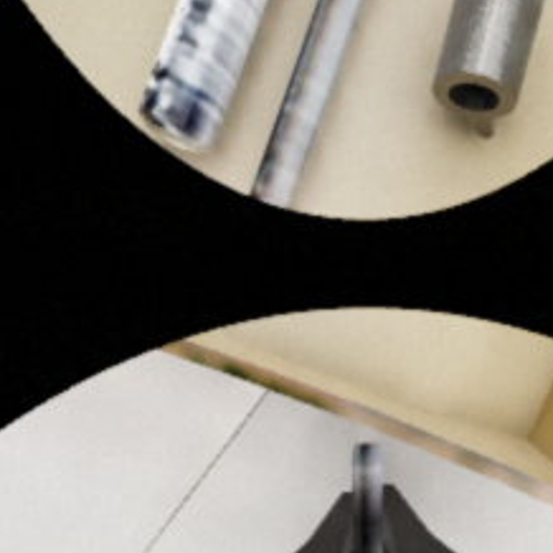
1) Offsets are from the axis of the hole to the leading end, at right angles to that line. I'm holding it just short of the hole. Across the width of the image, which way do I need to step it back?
To the right.
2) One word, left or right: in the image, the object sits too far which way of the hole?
left
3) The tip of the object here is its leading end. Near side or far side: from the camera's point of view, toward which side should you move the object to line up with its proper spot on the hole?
Far side
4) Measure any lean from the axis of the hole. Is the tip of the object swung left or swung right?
It's swung left.
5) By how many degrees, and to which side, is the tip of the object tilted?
15° to the left
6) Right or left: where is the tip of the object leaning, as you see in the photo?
left
